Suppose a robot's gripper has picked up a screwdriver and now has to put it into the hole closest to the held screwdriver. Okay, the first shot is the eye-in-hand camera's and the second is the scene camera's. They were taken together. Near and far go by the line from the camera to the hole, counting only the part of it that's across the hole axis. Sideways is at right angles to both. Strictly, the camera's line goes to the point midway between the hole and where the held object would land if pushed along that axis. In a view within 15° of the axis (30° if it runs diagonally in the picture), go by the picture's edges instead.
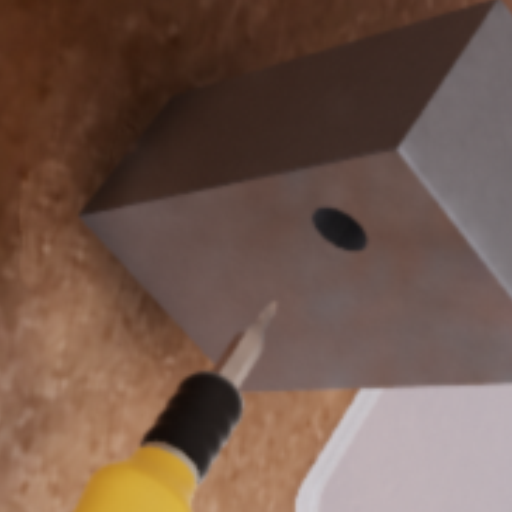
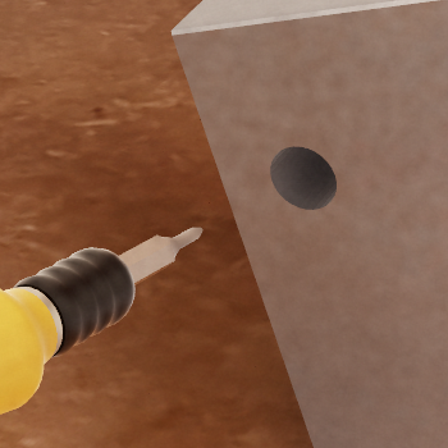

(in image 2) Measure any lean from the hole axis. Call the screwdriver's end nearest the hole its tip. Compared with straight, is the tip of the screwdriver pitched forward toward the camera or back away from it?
The tip is pitched back away from the camera.
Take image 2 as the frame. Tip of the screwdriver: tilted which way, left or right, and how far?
12.6° to the right
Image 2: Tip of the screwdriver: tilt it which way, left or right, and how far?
12.6° to the left
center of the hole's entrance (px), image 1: [339, 229]
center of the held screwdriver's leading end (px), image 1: [275, 302]
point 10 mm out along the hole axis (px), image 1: [309, 274]
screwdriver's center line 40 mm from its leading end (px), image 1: [152, 491]
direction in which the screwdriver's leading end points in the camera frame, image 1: [0.44, -0.63, 0.64]
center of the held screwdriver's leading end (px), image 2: [201, 229]
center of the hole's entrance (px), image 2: [303, 178]
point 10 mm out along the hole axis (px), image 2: [273, 214]
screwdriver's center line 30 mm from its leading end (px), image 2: [59, 307]
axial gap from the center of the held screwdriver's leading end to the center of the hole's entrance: 21 mm
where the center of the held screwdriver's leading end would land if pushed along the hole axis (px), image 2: [266, 155]
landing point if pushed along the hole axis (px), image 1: [340, 207]
